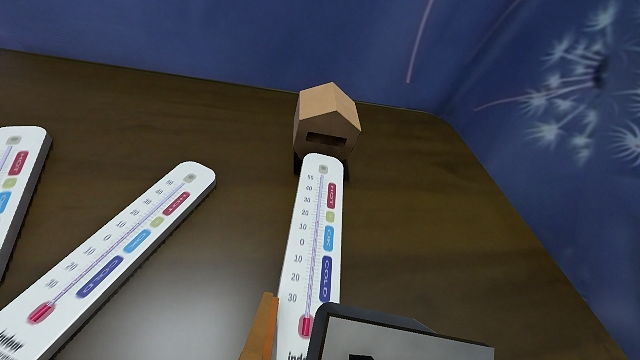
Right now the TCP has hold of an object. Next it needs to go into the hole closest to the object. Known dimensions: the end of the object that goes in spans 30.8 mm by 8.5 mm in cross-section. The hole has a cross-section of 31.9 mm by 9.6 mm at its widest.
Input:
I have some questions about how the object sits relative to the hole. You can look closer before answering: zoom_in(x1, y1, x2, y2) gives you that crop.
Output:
zoom_in(220, 120, 430, 330)
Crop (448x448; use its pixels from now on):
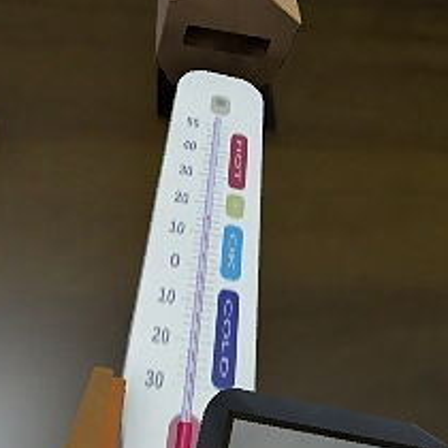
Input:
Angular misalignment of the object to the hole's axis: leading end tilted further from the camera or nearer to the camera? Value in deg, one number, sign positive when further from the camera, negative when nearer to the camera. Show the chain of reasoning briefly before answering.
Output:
If it were straight, the object would be seen about 44° from end-on
It's seen about 42° from end-on
Its back end leans 44 - 42 = 2° nearer to the camera, so its leading end points further from the camera
Answer: +2
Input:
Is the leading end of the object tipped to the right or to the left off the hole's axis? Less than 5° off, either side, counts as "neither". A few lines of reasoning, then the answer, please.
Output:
Leading end at (220, 82)
50 mm back along its center line: (208, 193)
If it were straight, that would be at (229, 196)
The difference has a component of 20.0 px to the left
At about 3.3 px/mm, that's 20.0 / 3.3 = 6.1 mm
Its back end leans asin(6.1 / 50) = 7° that way, so its leading end points to the right
Answer: right
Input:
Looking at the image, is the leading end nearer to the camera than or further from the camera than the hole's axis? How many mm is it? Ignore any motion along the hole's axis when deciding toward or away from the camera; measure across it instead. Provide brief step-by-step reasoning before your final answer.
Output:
Leading end at (220, 82), hole at (226, 42)
Gap along the axis ≈ 13.1 mm
Pushed straight in, it lands at (218, 58)
Its miss has a component of 15.7 px further from the camera
Scale that way ≈ 2.04 px/mm
Offset = 15.7 / 2.04 = 7.7 mm
Answer: further, 7.7 mm
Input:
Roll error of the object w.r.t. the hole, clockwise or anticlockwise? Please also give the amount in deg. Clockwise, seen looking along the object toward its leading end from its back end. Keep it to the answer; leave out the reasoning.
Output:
anticlockwise, 1°
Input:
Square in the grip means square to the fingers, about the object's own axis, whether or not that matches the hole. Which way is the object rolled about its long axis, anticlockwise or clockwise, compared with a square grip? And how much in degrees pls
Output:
anticlockwise, 1°
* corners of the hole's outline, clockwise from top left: (187, 24), (271, 39), (263, 58), (181, 44)
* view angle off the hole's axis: 40°
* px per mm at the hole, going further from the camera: 2.1
